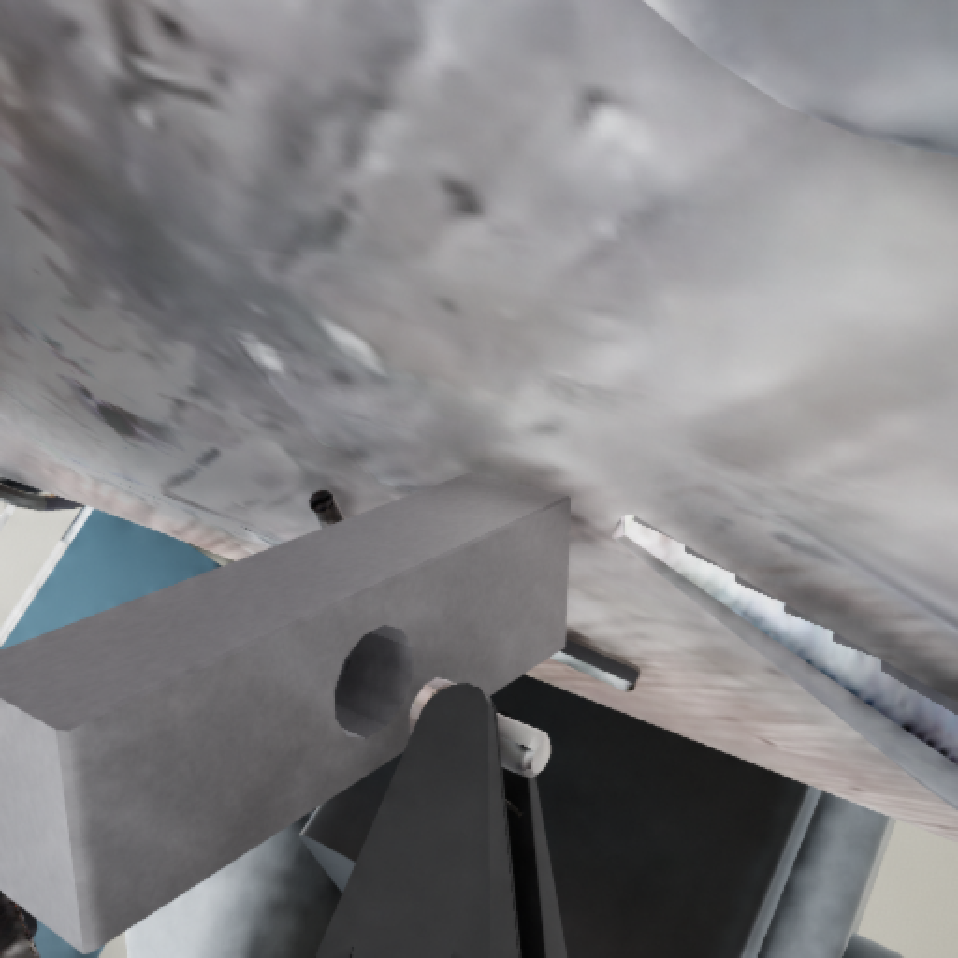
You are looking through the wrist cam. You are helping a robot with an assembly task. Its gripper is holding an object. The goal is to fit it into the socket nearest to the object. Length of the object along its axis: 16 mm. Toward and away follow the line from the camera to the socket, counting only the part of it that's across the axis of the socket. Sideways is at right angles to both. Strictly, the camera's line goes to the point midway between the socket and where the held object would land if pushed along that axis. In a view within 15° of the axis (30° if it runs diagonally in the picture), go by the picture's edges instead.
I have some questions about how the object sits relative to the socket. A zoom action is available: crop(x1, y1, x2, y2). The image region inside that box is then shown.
crop(310, 540, 600, 830)
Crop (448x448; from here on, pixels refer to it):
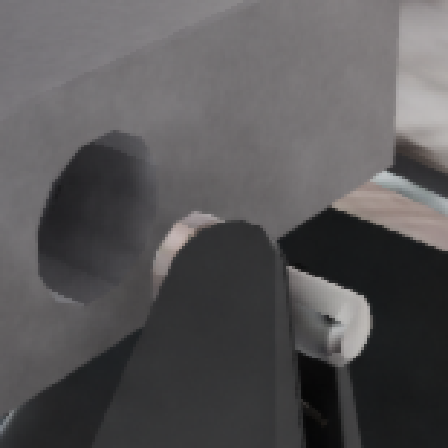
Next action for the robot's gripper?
It's lined up and straight, so slide it straight in.
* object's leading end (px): [171, 256]
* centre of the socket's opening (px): [99, 218]
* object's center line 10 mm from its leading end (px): [284, 304]
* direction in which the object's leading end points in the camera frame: [-0.80, -0.20, 0.57]
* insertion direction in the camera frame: [-0.79, -0.19, 0.58]
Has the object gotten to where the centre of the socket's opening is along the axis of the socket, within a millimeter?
no
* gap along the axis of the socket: 5.9 mm
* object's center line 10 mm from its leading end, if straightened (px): [283, 302]
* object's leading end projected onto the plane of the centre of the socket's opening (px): [109, 231]
